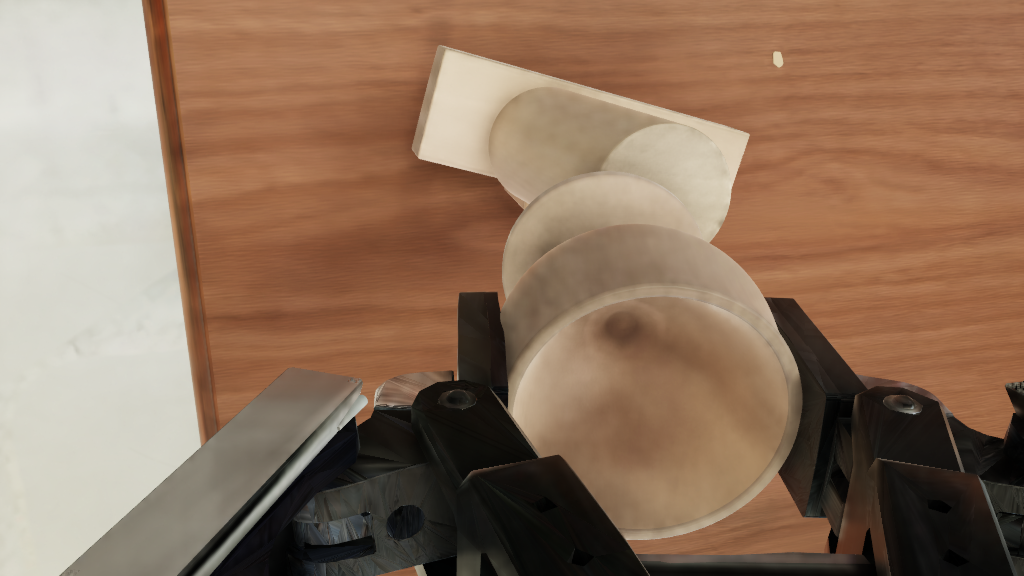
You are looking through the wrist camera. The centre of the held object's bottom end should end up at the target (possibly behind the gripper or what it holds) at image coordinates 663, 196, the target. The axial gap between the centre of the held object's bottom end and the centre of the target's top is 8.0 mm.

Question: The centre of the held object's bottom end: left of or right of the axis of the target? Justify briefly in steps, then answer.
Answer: Leading end at [602, 264], target at [663, 196]
Gap along the axis ≈ 8.0 mm
Pushed straight on, it lands at [590, 253]
Its miss has a component of 70.7 px left
Scale that way ≈ 4.48 px/mm
Offset = 70.7 / 4.48 = 15.8 mm
Answer: Left
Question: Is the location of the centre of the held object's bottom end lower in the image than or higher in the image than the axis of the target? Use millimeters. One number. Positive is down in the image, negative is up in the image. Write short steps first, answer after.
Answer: Leading end at [602, 264], target at [663, 196]
Gap along the axis ≈ 8.0 mm
Pushed straight on, it lands at [590, 253]
Its miss has a component of 53.3 px down in the image
Scale that way ≈ 4.57 px/mm
Offset = 53.3 / 4.57 = 11.7 mm
Answer: 11.7
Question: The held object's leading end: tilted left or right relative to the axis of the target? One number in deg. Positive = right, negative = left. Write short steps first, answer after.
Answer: Leading end at [602, 264]
50 mm back along its center line: [642, 394]
If it were straight, that would be at [699, 353]
The difference has a component of 52.4 px left
At about 6.0 px/mm, that's 52.4 / 6.0 = 8.7 mm
Its rear end leans asin(8.7 / 50) = 10° that way, so its leading end points right
Answer: 10
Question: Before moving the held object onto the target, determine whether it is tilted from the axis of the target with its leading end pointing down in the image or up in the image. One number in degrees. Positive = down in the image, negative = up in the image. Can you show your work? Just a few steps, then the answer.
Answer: Leading end at [602, 264]
50 mm back along its center line: [642, 394]
If it were straight, that would be at [699, 353]
The difference has a component of 39.5 px down in the image
At about 5.87 px/mm, that's 39.5 / 5.87 = 6.7 mm
Its rear end leans asin(6.7 / 50) = 8° that way, so its leading end points up in the image
Answer: -8
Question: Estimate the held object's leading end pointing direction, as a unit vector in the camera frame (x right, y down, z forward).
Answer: [-0.04, -0.44, 0.90]
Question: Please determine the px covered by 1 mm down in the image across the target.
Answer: 4.6
